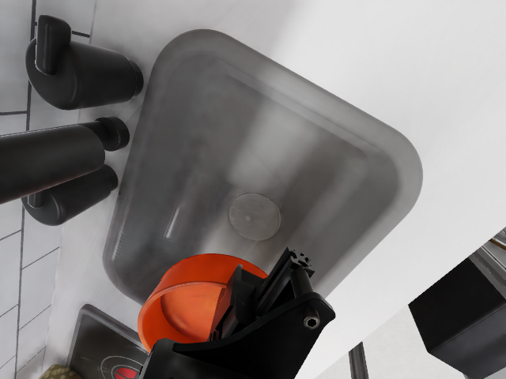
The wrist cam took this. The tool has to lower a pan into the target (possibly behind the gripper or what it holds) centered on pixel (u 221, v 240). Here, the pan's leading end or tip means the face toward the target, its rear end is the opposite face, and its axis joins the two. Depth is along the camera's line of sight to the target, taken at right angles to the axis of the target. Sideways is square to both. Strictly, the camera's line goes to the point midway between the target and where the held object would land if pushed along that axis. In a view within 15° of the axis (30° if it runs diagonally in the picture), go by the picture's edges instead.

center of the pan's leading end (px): [217, 303]
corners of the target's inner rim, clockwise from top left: [174, 28], [428, 172], [249, 365], [104, 278]
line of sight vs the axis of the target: 40°
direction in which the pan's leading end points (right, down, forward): [0.02, -0.41, 0.91]
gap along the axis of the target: 25.4 mm
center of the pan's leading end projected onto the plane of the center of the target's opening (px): [229, 278]

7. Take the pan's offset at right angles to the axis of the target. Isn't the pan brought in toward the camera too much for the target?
No

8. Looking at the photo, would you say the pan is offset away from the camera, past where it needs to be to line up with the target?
Yes

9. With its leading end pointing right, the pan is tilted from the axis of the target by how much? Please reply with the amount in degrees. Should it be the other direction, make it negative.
-12
